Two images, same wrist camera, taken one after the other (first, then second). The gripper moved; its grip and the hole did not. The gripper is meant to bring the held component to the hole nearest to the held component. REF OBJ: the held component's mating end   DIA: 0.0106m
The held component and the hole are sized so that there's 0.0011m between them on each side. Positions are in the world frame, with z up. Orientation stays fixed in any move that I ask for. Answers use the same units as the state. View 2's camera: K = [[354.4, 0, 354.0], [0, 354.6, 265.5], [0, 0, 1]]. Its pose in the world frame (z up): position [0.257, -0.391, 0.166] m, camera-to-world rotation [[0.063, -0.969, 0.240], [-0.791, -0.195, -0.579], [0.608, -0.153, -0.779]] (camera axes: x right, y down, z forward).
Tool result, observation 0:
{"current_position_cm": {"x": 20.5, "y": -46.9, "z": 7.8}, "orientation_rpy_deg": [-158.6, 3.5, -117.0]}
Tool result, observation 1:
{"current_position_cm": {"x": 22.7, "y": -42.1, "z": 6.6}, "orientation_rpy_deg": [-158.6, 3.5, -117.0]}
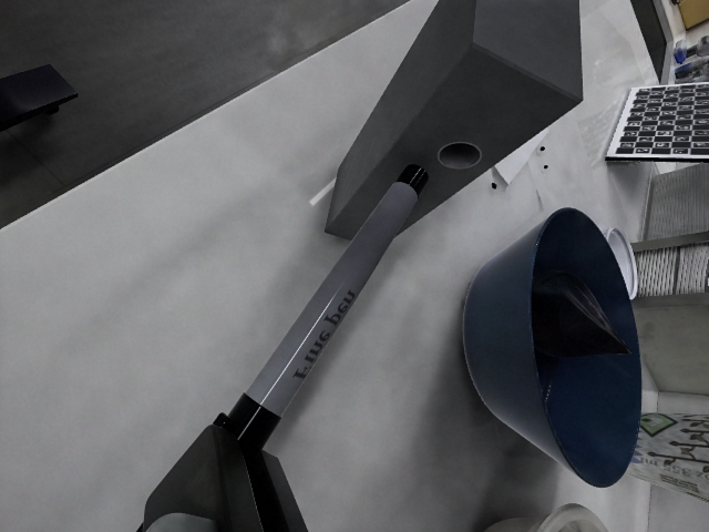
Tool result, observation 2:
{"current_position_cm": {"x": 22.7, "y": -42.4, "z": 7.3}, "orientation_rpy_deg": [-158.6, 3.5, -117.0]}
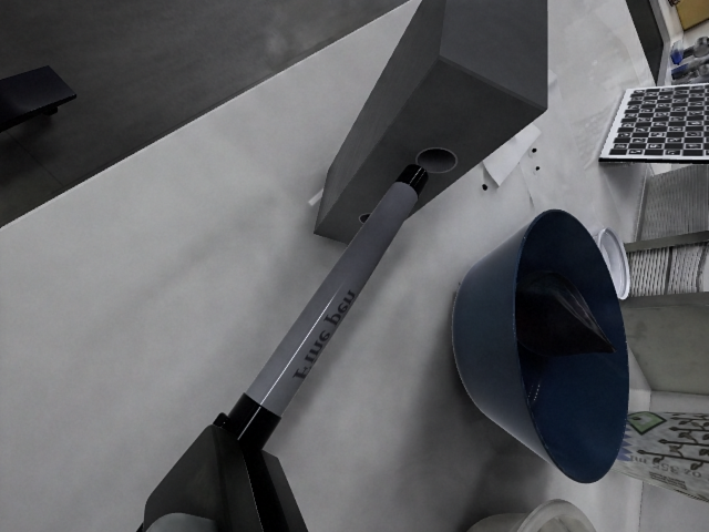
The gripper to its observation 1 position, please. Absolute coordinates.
{"x": 22.7, "y": -42.1, "z": 6.6}
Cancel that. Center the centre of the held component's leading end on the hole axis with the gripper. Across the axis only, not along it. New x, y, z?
{"x": 22.7, "y": -42.7, "z": 7.8}
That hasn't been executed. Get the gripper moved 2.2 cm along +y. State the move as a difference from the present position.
{"x": 0.0, "y": 2.2, "z": 0.0}
